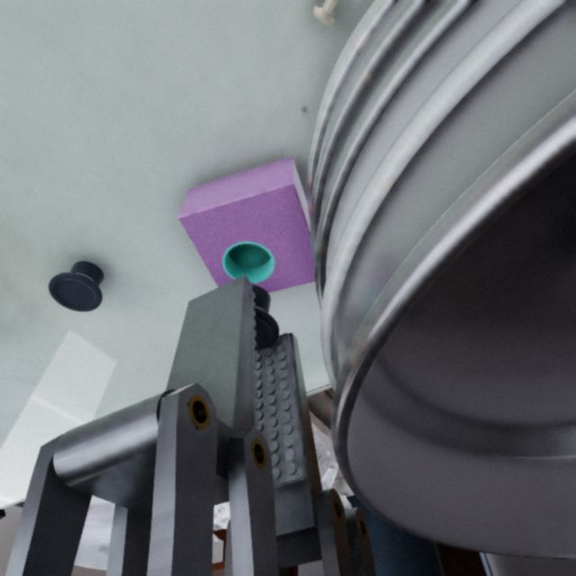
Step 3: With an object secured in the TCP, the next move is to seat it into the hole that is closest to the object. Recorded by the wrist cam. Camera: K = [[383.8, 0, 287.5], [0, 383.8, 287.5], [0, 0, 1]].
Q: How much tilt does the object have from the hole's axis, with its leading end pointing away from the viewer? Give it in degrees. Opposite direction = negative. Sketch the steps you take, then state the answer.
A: If it were straight, the object would be seen about 42° from end-on
It's seen about 48° from end-on
Its back end leans 48 - 42 = 6° away from the viewer, so its leading end points toward the viewer
Final answer: -6
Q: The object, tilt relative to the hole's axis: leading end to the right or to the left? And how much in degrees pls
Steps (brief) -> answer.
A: Leading end at (250,298)
10 mm back along its center line: (247,317)
If it were straight, that would be at (248,316)
The difference has a component of 1.0 px to the left
At about 2.69 px/mm, that's 1.0 / 2.69 = 0.4 mm
Its back end leans asin(0.4 / 10) = 2° that way, so its leading end points to the right
Final answer: 2 degrees right
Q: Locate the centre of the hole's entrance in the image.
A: (248,263)
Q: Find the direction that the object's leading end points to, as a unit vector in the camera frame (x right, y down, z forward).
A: [0.05, -0.72, 0.69]
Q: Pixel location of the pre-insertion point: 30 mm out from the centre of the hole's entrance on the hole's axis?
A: (243,311)
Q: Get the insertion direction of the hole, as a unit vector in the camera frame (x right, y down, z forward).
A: [-0.01, -0.65, 0.76]
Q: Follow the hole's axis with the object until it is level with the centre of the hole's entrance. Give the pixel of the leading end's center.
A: (253,264)
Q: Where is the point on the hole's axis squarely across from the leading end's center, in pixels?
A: (244,297)
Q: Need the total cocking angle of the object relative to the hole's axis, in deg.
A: 7
